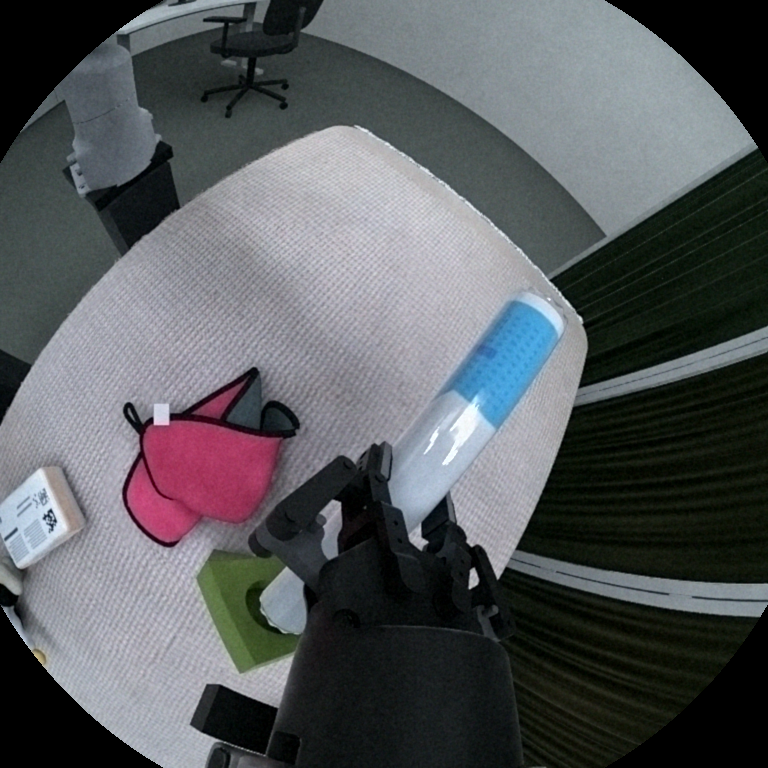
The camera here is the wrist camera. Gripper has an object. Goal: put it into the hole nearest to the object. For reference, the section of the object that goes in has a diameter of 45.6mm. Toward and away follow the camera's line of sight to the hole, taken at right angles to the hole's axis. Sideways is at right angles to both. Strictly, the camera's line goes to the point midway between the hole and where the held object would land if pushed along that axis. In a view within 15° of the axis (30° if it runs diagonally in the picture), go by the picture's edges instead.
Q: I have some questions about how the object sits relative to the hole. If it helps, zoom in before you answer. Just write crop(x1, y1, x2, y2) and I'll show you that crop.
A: crop(200, 420, 470, 690)
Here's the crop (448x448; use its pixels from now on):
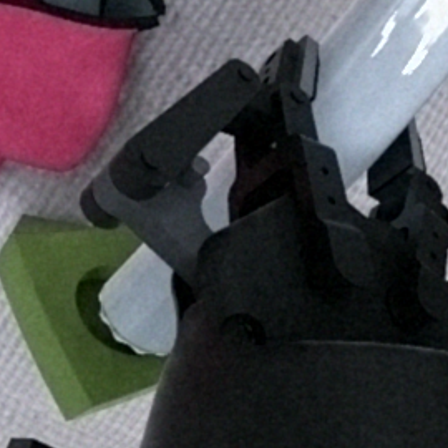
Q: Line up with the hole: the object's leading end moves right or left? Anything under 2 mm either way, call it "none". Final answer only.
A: left
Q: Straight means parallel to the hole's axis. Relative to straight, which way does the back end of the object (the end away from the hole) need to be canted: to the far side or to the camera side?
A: Camera side
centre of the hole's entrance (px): (124, 309)
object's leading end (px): (139, 317)
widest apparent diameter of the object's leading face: 93 px
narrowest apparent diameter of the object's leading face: 59 px
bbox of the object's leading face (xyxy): [98, 281, 179, 356]
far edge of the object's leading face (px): (160, 299)
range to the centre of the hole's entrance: 27.0 cm
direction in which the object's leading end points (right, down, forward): [-0.63, 0.78, -0.01]
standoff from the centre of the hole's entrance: 5.0 mm
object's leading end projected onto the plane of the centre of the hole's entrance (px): (135, 321)
